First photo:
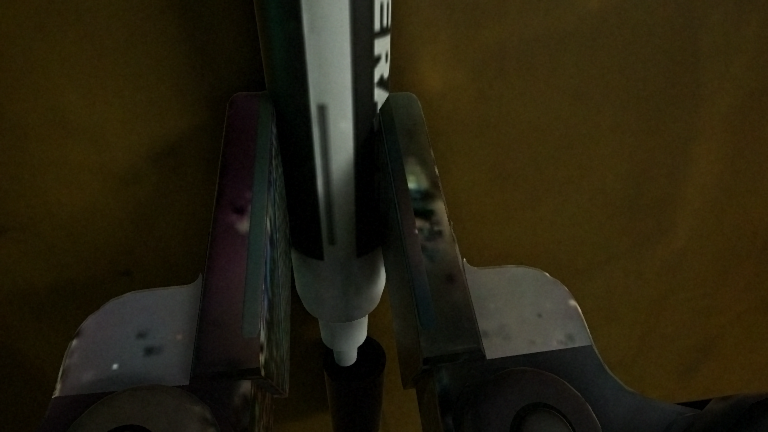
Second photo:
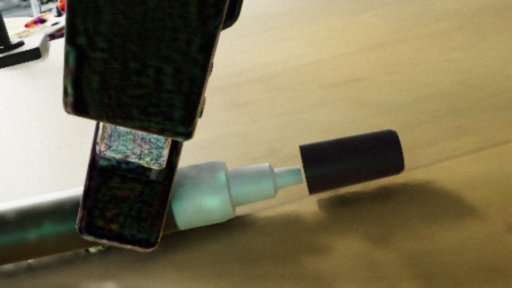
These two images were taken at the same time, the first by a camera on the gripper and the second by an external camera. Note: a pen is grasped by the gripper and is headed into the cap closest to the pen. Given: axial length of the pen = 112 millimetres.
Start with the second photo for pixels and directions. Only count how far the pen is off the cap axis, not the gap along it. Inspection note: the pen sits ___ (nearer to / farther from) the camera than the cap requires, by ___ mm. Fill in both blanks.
Nearer to, 1.8 mm

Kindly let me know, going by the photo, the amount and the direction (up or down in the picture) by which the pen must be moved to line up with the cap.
Up, 0.9 mm

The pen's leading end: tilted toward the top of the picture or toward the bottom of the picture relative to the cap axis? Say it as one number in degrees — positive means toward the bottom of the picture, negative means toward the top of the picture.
0

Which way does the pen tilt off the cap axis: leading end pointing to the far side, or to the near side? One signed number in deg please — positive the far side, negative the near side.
1
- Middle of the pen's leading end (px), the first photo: (345, 356)
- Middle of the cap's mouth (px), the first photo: (354, 359)
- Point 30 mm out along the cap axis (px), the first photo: (352, 256)
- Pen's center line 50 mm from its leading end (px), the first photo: (333, 155)
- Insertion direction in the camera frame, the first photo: [-0.02, 0.84, 0.55]
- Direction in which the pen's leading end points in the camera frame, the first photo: [-0.02, 0.83, 0.56]
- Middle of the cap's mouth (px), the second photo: (304, 170)
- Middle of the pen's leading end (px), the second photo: (301, 174)
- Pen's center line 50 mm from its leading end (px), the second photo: (125, 209)
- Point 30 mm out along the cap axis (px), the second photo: (199, 192)
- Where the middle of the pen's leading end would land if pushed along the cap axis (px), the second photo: (304, 173)
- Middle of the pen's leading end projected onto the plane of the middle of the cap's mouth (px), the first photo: (345, 359)
